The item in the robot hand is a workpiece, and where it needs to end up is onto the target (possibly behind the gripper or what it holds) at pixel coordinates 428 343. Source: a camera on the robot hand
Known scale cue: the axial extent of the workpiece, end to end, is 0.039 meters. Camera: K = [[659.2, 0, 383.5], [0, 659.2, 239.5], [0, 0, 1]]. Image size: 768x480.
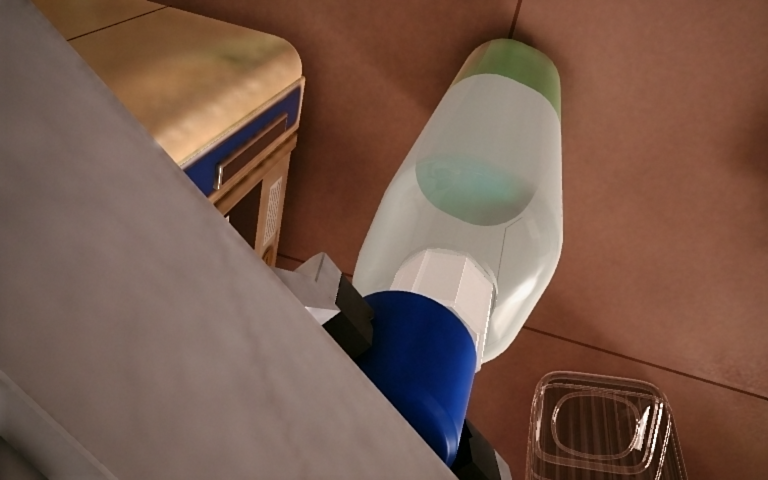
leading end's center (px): (406, 348)
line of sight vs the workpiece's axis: 41.5°
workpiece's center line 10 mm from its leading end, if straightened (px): (395, 378)
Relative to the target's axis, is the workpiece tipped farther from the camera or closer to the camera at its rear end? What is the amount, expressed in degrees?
4.2° farther
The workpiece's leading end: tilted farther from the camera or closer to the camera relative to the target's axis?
closer
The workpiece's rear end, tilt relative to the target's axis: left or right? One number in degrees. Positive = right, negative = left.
-1.0
